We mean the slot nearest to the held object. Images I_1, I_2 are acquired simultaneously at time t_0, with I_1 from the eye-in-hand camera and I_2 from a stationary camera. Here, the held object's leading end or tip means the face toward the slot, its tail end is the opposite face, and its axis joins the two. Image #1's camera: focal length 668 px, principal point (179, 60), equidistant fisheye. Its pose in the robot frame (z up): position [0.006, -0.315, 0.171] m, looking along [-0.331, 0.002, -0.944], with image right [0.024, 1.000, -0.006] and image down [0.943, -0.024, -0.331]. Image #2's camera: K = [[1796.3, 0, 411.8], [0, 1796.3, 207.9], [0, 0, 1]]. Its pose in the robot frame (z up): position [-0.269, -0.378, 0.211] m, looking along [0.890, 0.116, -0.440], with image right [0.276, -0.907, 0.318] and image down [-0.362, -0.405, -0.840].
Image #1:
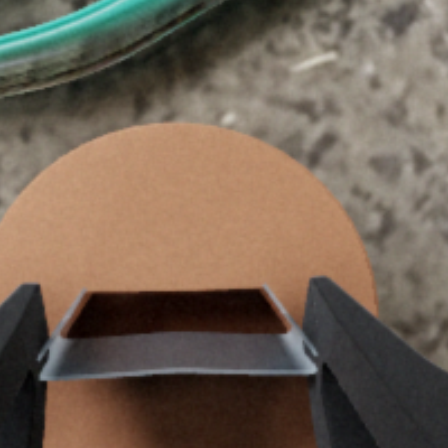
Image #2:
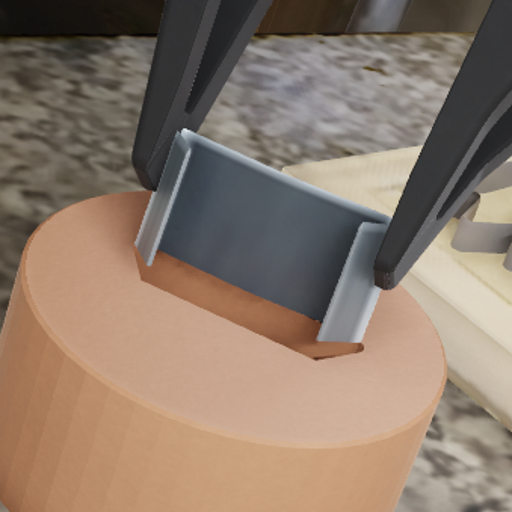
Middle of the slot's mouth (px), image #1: (175, 322)
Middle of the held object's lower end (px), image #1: (175, 314)
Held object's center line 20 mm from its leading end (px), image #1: (176, 344)
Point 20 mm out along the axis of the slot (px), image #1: (174, 329)
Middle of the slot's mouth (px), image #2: (240, 305)
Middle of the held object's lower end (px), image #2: (241, 295)
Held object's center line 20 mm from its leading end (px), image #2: (277, 198)
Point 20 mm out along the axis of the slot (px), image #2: (270, 216)
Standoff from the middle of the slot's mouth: 3.1 mm
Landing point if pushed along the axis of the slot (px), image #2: (237, 309)
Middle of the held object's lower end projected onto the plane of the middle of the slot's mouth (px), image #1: (175, 314)
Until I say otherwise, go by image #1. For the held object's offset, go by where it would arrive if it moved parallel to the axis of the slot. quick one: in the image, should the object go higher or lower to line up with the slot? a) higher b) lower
b
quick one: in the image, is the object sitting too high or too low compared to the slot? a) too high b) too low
a
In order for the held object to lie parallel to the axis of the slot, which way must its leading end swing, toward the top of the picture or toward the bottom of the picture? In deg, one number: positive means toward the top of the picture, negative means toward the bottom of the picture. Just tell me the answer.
-12
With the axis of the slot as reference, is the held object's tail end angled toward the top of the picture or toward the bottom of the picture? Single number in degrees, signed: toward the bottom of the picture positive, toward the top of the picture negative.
+12
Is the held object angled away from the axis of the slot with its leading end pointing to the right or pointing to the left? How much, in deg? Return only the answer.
Left, 1°
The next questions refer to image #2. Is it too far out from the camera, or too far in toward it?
Too far in toward the camera, 1.7 mm.
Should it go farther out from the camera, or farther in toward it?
Farther out from the camera, 1.7 mm.
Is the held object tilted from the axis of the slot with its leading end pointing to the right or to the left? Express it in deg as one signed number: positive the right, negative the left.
-2
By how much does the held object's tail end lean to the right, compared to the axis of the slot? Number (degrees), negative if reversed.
+2
